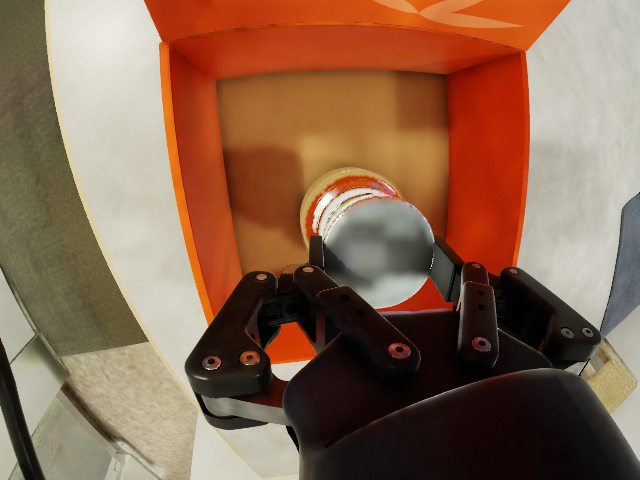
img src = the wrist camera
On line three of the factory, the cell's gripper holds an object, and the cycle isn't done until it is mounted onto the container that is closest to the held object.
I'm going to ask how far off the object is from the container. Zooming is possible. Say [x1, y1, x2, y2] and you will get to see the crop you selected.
[280, 140, 470, 330]
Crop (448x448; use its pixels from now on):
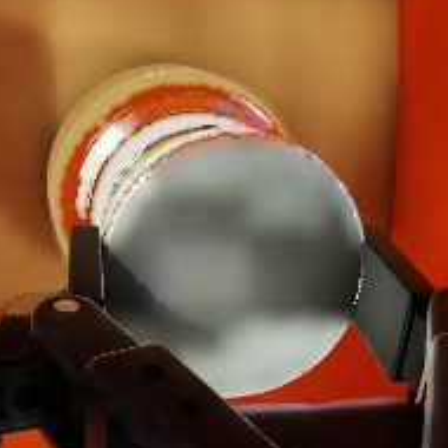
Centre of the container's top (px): (204, 228)
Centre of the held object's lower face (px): (228, 258)
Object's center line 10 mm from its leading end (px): (235, 267)
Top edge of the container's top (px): (209, 124)
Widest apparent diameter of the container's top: 206 px
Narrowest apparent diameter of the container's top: 186 px
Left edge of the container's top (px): (101, 232)
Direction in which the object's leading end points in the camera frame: [0.00, -0.19, 0.98]
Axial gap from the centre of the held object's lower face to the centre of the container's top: 28.1 mm
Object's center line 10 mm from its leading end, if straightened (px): (241, 273)
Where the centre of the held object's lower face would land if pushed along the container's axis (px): (197, 222)

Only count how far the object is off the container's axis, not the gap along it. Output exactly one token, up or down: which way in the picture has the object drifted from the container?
up

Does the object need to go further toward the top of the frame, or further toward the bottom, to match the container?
Further toward the bottom

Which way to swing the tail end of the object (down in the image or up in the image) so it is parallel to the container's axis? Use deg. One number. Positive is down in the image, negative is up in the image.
8.1

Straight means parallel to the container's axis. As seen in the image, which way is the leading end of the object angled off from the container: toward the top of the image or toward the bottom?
bottom
